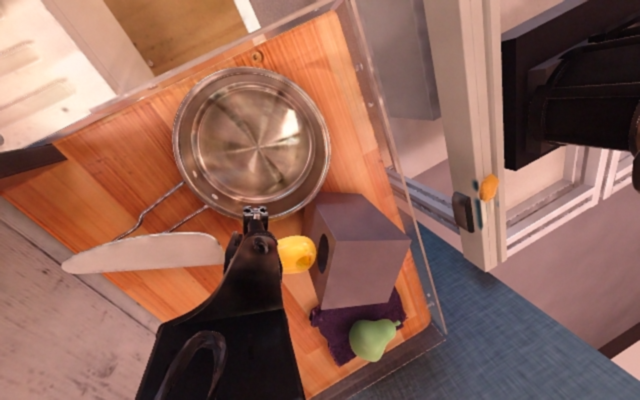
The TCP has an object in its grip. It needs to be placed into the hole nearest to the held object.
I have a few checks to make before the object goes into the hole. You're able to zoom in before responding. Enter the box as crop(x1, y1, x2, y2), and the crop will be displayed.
crop(120, 140, 350, 370)
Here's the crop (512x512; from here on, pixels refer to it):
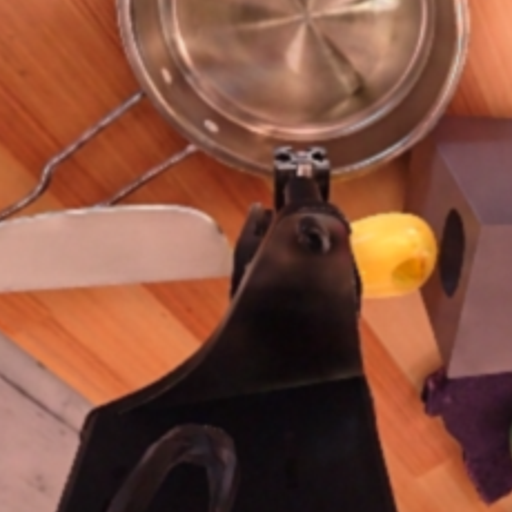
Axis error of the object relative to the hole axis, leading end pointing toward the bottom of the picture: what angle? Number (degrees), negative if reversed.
1
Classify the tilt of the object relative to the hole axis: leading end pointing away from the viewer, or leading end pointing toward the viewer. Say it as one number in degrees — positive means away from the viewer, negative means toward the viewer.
-2
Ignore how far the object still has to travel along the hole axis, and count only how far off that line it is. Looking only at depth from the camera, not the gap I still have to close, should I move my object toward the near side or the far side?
Toward the near side.
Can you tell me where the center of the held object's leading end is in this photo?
[435, 253]
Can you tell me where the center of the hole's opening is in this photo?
[451, 253]
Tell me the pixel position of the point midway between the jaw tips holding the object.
[290, 246]
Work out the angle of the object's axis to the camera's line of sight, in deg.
74°
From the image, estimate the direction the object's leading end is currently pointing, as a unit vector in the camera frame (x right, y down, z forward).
[0.96, 0.05, 0.28]
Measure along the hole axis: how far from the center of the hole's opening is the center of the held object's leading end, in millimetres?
1.4 mm
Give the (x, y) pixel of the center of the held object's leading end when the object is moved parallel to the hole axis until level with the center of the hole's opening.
[439, 253]
